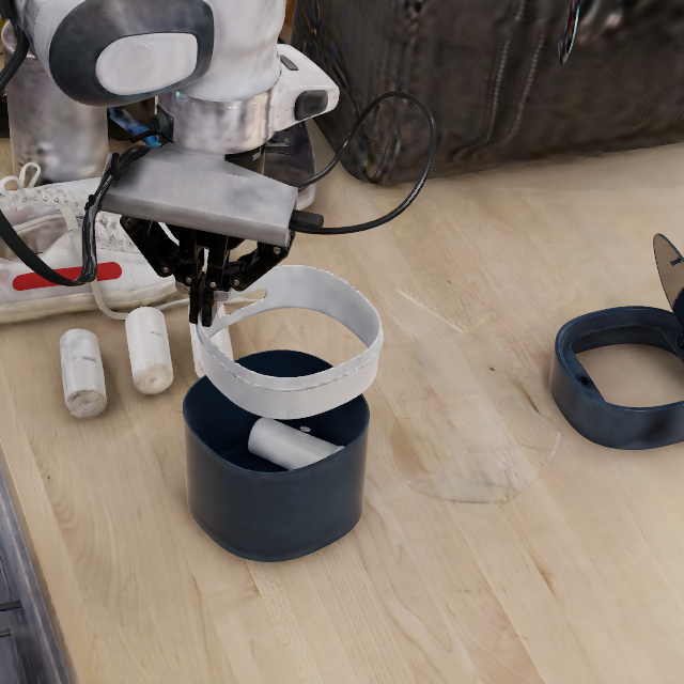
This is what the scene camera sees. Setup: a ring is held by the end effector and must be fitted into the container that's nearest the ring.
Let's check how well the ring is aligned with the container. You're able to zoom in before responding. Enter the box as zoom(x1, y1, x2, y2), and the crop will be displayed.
zoom(100, 210, 460, 570)
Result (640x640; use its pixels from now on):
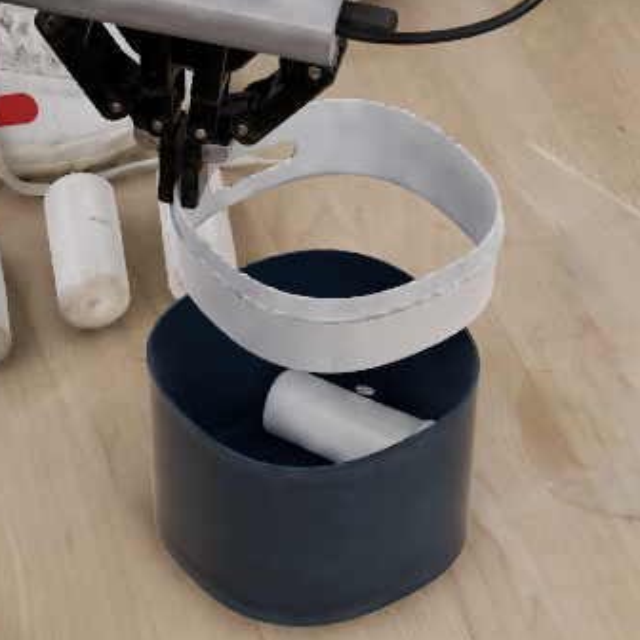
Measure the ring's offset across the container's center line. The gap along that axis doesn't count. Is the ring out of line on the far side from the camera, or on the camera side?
On the far side from the camera, 33.2 mm.
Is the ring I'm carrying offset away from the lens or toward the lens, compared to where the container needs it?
It's offset away from the lens.
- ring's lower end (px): (335, 270)
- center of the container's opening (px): (312, 356)
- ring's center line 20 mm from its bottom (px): (336, 234)
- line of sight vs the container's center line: 48.3 deg
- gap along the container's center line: 2.04 cm
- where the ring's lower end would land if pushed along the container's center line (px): (334, 305)
